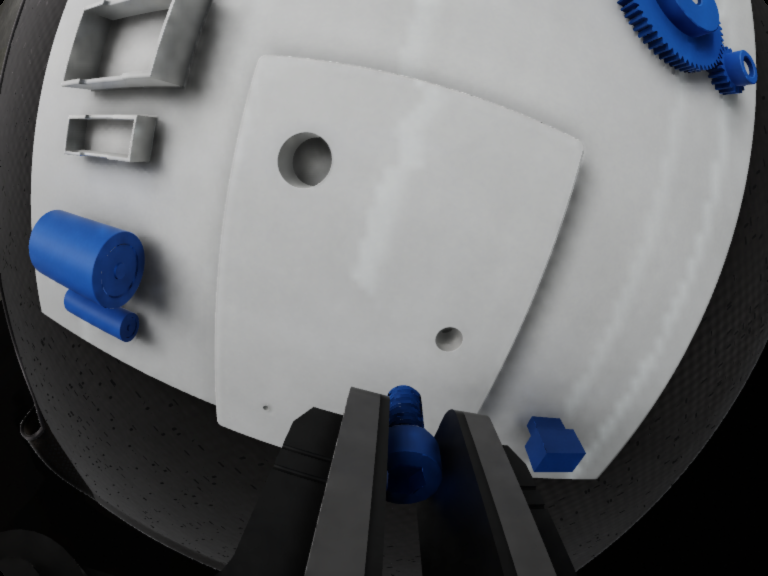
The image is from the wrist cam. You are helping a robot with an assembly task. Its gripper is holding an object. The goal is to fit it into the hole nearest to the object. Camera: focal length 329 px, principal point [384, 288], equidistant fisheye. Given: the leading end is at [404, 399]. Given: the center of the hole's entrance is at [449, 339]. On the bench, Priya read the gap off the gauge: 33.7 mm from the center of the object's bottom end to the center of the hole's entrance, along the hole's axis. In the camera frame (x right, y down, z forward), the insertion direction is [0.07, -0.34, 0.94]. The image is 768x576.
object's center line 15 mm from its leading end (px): [404, 435]
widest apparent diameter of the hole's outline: 27 px
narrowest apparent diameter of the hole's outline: 23 px
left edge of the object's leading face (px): [386, 401]
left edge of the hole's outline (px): [435, 341]
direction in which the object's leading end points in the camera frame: [0.05, -0.17, 0.98]
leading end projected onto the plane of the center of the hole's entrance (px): [405, 334]

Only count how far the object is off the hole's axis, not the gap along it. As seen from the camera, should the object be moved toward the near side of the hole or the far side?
far

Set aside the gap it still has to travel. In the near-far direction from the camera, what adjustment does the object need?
Move it farther from the camera.

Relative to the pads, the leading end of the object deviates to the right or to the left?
right

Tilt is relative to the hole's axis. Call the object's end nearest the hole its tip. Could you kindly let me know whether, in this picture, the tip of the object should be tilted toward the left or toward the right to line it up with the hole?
The tip should be tilted toward the right.

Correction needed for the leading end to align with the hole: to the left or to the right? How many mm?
14.2 mm right

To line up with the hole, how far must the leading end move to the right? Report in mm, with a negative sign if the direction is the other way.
14.2

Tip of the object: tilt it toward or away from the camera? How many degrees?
Toward, 9°

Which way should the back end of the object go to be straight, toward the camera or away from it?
Away from the camera, by 9°.
